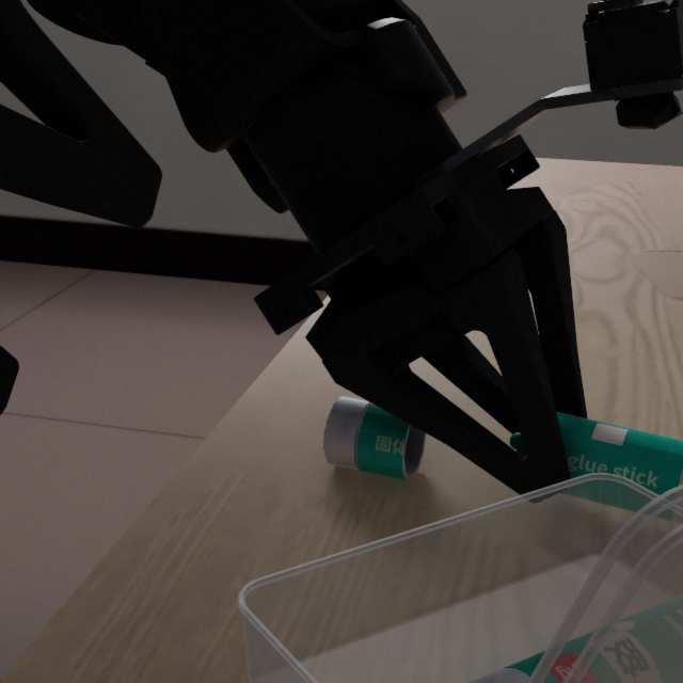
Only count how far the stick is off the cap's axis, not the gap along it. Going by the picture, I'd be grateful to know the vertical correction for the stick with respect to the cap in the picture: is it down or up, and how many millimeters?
Down, 7 mm
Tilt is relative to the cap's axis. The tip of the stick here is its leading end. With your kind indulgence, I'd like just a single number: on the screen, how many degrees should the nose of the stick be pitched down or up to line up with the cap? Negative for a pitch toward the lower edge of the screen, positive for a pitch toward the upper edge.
-3.1°
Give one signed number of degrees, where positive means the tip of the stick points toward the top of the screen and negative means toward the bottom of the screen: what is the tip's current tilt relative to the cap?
3.1
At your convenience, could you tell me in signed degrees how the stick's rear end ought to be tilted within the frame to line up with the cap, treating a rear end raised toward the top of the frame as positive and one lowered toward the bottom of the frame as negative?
+3.1°
